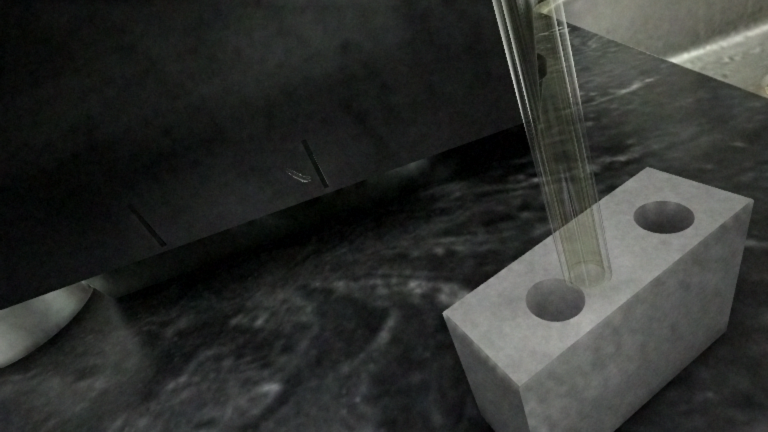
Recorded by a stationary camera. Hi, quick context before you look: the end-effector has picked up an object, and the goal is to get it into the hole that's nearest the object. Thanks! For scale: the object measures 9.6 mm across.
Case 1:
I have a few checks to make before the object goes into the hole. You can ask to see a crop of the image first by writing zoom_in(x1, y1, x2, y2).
zoom_in(480, 120, 730, 370)
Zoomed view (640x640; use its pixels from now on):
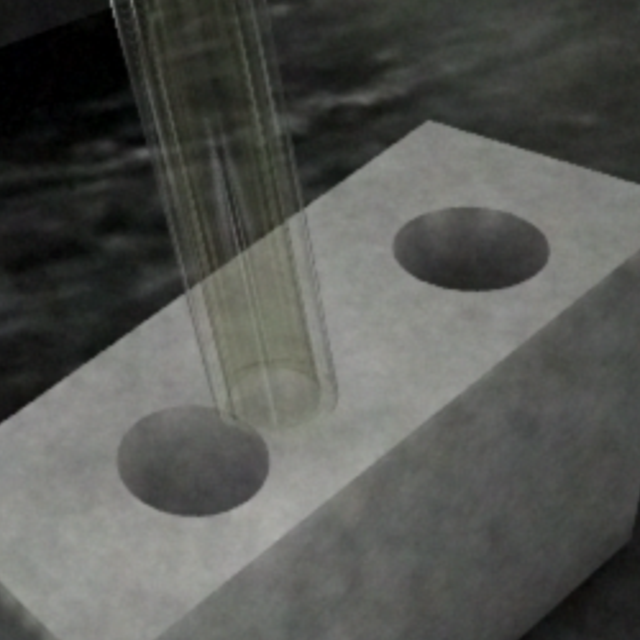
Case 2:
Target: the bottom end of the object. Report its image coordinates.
(274, 398)
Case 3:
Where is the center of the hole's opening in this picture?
(190, 458)
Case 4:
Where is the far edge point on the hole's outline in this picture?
(187, 405)
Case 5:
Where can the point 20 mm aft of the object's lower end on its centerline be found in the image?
(231, 203)
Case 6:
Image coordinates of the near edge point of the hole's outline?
(195, 516)
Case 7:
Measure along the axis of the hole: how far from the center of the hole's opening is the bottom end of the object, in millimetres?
3.5 mm
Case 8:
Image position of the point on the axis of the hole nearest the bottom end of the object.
(187, 431)
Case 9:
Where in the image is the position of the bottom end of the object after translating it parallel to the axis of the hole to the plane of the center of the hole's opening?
(277, 426)
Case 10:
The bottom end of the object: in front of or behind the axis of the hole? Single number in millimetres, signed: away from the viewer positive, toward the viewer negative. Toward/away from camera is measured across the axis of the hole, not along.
3.3
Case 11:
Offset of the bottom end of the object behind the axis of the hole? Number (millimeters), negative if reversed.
3.3
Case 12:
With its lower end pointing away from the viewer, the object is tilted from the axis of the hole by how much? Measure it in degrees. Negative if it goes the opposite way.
-5
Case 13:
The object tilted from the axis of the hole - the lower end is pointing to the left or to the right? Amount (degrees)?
Right, 5 degrees
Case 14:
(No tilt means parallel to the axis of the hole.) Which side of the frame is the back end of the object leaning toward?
Left
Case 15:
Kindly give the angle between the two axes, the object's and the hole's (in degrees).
7 degrees
